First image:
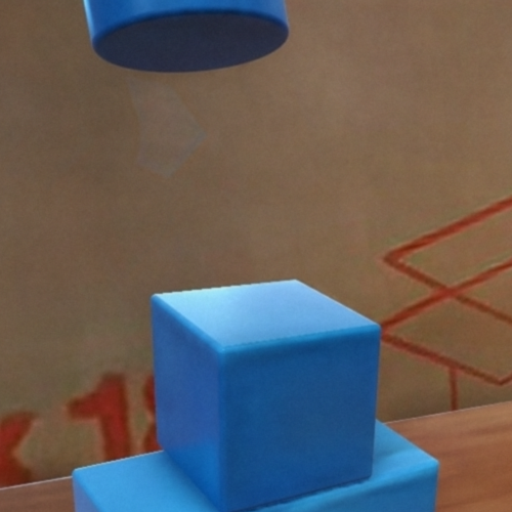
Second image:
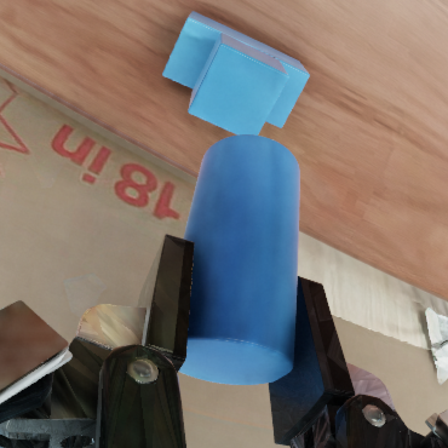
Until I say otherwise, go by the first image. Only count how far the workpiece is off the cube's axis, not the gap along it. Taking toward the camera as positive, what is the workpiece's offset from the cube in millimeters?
-5.9 mm

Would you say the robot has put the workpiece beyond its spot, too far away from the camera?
Yes

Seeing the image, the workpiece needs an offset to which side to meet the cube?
The right

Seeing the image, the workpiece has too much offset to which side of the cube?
The left

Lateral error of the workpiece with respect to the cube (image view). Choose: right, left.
Left

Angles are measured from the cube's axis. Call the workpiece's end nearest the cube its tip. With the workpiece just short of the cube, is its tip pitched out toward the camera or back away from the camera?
Out toward the camera

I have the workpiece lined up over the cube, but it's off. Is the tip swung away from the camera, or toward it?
Toward the camera.

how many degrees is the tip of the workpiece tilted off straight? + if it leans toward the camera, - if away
+19°

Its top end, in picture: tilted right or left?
left
